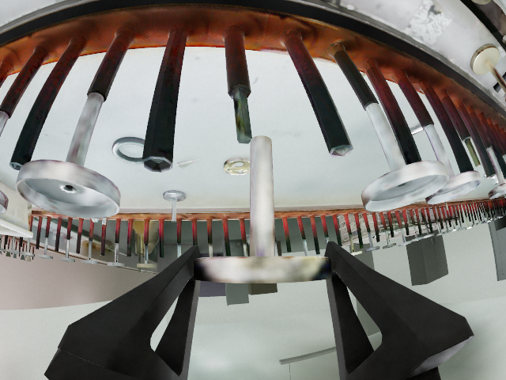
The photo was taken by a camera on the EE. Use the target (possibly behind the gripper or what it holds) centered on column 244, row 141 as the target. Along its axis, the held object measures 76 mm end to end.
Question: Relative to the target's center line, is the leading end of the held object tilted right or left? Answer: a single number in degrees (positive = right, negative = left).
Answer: 5

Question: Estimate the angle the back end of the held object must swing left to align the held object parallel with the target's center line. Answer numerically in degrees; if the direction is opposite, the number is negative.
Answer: -5

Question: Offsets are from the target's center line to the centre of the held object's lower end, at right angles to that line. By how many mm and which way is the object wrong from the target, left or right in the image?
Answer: 9.3 mm right

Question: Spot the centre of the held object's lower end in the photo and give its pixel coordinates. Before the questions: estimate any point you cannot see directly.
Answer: (260, 141)

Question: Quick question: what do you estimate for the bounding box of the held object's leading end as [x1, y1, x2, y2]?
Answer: [250, 135, 271, 147]

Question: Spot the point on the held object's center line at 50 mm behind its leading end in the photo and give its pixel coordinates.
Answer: (262, 227)

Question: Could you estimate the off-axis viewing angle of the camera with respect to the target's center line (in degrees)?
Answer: 56°

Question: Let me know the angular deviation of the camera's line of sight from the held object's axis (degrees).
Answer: 57°

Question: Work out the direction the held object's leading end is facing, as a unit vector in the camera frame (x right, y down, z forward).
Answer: [0.00, -0.93, 0.35]

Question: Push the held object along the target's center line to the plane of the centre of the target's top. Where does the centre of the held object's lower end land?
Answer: (260, 137)
